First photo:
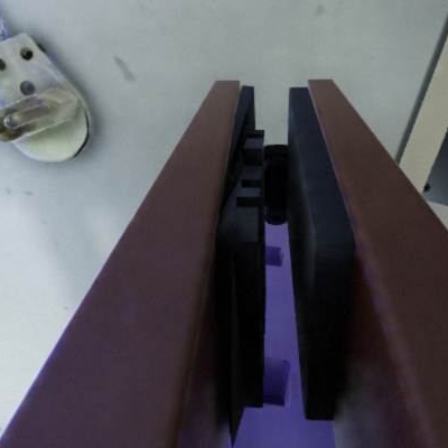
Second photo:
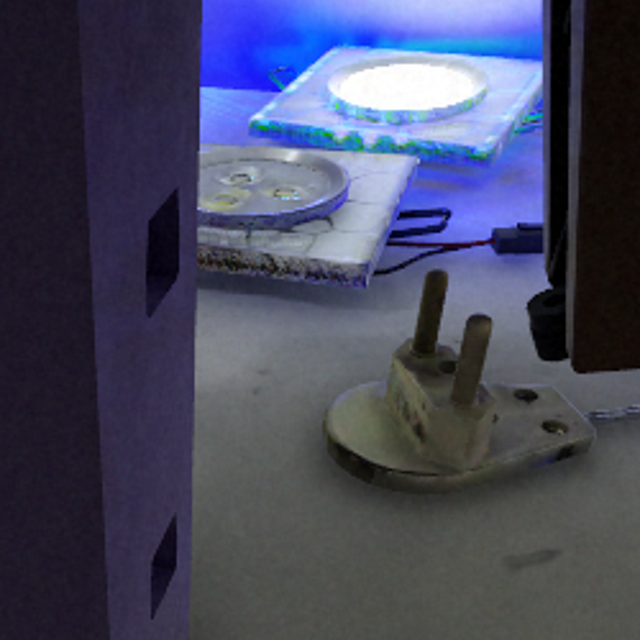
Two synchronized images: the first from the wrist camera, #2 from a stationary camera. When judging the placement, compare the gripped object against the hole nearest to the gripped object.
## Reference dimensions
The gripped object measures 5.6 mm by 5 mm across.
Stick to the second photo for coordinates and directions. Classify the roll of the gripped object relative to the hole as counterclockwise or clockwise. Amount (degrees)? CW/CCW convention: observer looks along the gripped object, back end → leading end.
Counterclockwise, 4°
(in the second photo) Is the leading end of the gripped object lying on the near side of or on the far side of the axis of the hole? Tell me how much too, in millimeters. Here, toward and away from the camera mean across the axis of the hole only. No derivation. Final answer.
Far side, 4.5 mm
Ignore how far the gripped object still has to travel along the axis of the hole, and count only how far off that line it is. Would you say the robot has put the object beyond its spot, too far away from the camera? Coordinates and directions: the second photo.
Yes
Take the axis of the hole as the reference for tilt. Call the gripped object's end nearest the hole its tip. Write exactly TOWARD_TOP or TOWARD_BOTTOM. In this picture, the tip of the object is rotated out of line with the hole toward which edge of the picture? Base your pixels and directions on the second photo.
TOWARD_BOTTOM
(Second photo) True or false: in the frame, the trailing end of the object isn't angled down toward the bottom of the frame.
True
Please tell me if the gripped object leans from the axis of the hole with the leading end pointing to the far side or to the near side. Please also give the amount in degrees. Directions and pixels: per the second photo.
Far side, 5°
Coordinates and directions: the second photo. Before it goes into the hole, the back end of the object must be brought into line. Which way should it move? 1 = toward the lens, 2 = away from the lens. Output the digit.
2
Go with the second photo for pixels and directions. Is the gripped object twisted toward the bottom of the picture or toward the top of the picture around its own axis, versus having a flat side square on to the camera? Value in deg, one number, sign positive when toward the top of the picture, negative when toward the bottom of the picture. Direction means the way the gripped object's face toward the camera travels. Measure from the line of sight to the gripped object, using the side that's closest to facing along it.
-32
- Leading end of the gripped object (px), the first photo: (275, 215)
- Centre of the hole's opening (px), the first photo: (265, 378)
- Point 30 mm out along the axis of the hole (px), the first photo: (285, 253)
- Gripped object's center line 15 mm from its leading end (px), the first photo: (276, 161)
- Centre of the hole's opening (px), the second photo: (163, 252)
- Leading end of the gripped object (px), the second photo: (530, 331)
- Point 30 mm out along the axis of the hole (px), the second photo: (483, 283)
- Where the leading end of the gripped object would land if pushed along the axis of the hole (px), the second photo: (170, 289)
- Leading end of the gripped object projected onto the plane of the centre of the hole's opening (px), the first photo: (255, 355)
